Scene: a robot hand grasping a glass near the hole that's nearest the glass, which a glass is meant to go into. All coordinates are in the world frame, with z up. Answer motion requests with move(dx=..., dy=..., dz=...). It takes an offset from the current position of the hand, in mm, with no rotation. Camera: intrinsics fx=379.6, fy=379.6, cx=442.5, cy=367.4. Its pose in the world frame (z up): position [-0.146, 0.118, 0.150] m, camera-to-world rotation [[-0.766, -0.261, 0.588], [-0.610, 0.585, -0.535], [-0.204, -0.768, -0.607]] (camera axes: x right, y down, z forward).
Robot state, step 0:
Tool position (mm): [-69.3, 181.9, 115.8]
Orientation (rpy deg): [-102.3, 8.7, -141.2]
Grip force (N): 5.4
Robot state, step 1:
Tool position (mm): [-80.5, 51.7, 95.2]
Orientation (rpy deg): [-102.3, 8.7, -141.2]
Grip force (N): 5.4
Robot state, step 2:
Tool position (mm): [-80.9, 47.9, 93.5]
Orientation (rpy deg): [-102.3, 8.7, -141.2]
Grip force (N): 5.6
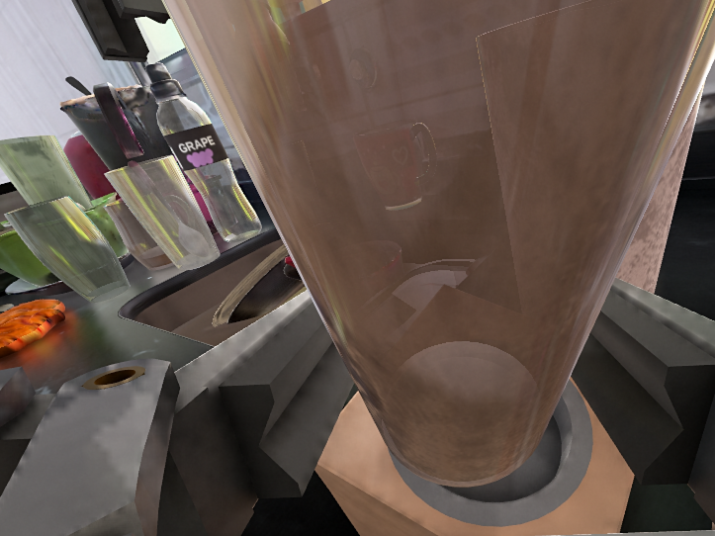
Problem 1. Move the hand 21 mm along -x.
move(dx=-21.0, dy=0.0, dz=0.0)
